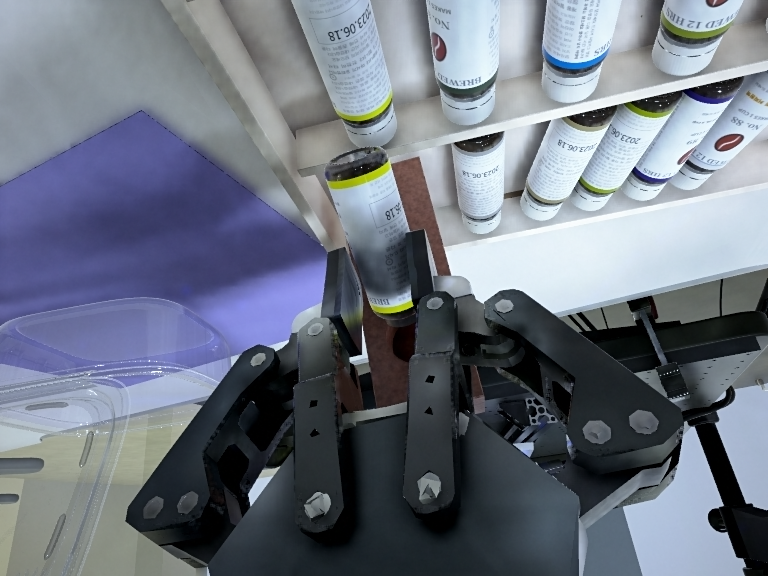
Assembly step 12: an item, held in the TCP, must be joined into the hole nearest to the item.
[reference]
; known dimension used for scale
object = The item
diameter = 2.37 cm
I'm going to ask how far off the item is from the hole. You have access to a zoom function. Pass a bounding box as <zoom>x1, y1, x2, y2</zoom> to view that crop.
<zoom>210, 50, 580, 420</zoom>
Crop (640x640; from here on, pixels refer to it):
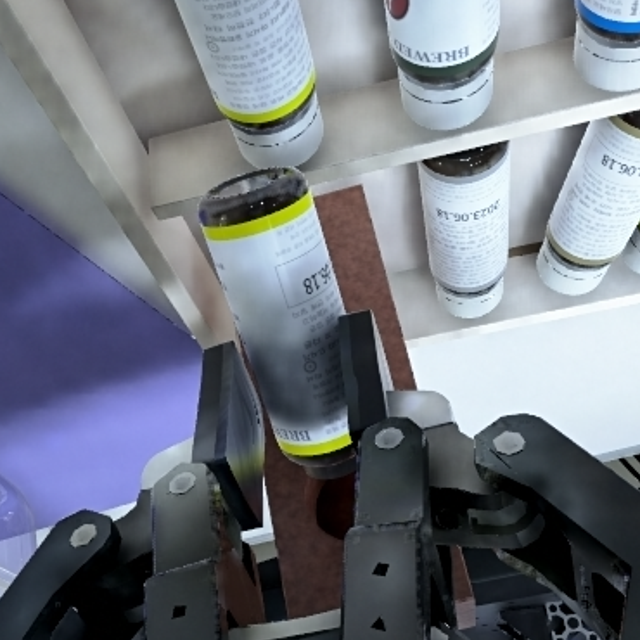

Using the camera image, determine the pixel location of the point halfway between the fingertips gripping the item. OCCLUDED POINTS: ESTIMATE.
(301, 361)

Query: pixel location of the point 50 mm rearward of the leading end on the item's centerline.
(274, 268)

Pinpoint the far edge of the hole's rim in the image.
(338, 444)

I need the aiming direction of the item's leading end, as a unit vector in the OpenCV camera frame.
[0.28, 0.84, 0.46]

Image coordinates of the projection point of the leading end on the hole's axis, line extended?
(352, 478)

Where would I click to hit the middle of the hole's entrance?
(357, 489)

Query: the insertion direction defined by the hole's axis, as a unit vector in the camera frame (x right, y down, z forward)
[0.19, 0.40, 0.90]

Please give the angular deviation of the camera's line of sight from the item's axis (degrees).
59°

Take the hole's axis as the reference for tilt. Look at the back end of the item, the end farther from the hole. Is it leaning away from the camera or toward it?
Away

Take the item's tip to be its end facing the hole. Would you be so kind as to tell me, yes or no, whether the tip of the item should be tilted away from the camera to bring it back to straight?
Yes

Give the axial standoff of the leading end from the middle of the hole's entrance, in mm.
9 mm

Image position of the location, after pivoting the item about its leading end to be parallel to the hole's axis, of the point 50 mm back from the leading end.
(296, 366)

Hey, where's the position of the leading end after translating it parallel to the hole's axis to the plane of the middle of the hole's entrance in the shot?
(341, 472)

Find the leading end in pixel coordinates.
(336, 459)

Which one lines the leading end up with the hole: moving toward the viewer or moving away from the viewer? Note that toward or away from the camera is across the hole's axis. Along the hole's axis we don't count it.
toward

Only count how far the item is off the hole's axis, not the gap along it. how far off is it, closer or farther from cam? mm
farther, 6 mm

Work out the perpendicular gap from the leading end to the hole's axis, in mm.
6 mm
